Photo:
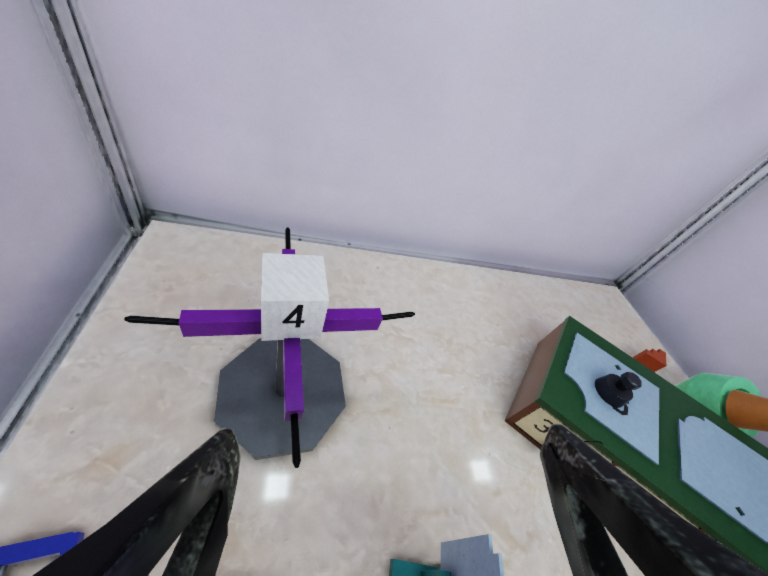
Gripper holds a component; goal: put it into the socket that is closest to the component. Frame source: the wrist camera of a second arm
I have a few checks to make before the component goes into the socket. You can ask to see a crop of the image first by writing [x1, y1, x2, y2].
[668, 350, 768, 450]
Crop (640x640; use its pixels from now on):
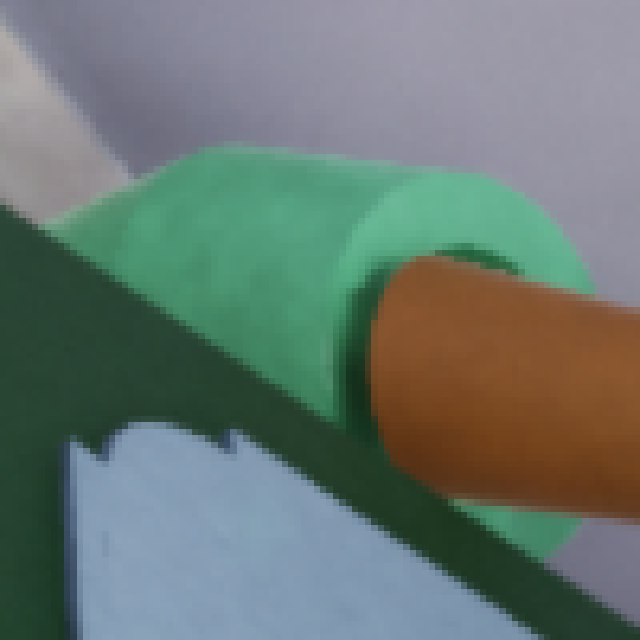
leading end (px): x=436, y=375
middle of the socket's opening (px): x=476, y=372
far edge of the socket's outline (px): x=567, y=390
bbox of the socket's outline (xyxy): [382, 246, 567, 500]
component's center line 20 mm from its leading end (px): x=543, y=396
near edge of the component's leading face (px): x=367, y=361
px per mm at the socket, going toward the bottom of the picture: 3.8
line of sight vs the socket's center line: 60°
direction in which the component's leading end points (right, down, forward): [-0.34, 0.09, 0.94]
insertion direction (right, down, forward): [-0.21, 0.11, 0.97]
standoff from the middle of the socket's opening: 4.6 mm
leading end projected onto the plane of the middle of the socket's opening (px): x=414, y=371
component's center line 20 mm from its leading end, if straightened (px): x=536, y=395
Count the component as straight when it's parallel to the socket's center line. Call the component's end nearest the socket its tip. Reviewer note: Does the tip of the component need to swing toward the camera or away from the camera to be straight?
The tip needs to swing 8° away from the camera.
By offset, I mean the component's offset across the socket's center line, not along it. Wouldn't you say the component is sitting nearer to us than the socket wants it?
Yes
